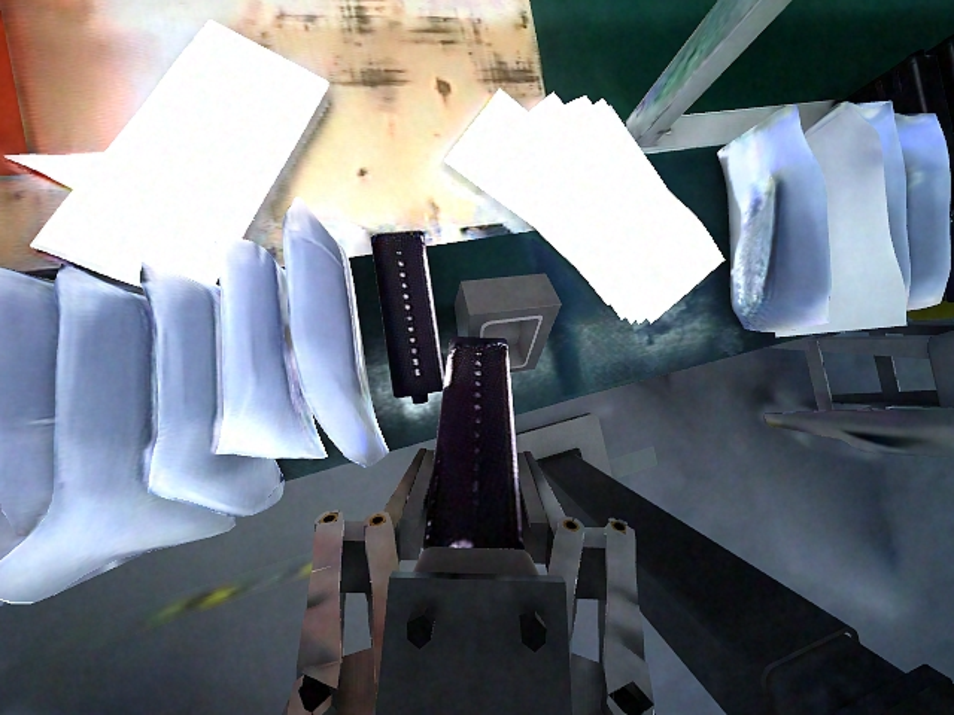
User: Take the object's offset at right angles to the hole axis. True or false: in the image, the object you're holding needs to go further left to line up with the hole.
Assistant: False

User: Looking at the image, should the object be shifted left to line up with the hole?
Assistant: No

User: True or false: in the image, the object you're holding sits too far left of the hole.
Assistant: True

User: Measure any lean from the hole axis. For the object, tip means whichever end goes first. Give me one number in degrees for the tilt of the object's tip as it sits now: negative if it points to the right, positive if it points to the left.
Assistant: -10°

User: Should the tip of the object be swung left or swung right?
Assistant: It should be swung left.

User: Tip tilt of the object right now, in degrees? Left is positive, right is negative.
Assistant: -10°

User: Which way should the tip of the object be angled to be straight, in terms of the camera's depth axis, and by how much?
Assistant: Toward the camera, 13°
